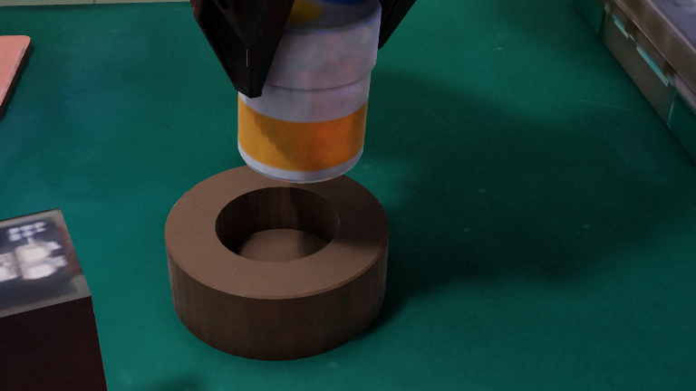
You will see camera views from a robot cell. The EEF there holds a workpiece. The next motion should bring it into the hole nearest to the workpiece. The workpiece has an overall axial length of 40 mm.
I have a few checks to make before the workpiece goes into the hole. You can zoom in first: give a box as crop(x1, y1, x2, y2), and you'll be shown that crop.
crop(80, 0, 450, 370)
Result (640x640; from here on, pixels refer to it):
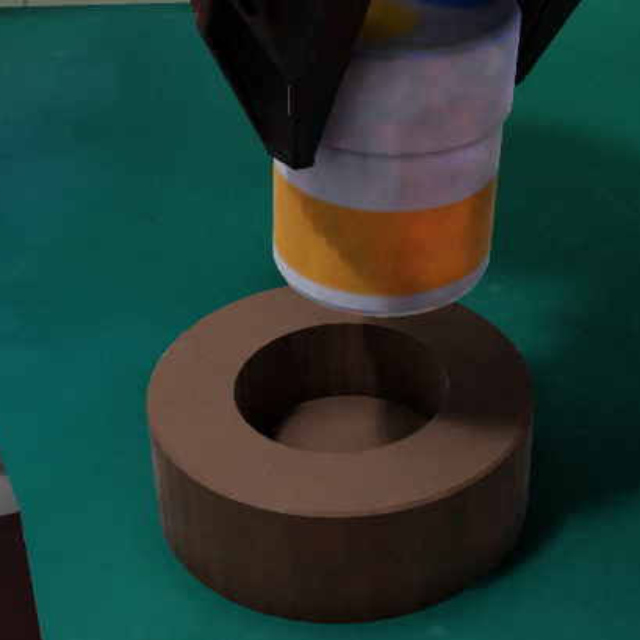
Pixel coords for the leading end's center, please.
(381, 257)
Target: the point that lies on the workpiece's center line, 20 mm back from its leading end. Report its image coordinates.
(386, 134)
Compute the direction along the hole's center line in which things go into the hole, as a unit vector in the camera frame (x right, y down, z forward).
[-0.03, 0.81, 0.58]
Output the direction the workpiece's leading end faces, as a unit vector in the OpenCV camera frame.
[-0.07, 0.81, 0.59]
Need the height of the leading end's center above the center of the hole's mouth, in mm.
22
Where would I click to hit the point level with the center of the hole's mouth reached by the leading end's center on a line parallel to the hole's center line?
(382, 378)
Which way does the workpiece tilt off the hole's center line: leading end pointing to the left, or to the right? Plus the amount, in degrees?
2.1 degrees left
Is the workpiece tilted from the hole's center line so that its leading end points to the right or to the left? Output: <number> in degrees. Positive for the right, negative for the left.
-2.1
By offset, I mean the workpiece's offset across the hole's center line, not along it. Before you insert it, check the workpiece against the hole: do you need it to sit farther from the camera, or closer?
Closer
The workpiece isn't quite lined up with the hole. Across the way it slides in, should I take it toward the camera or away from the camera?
toward
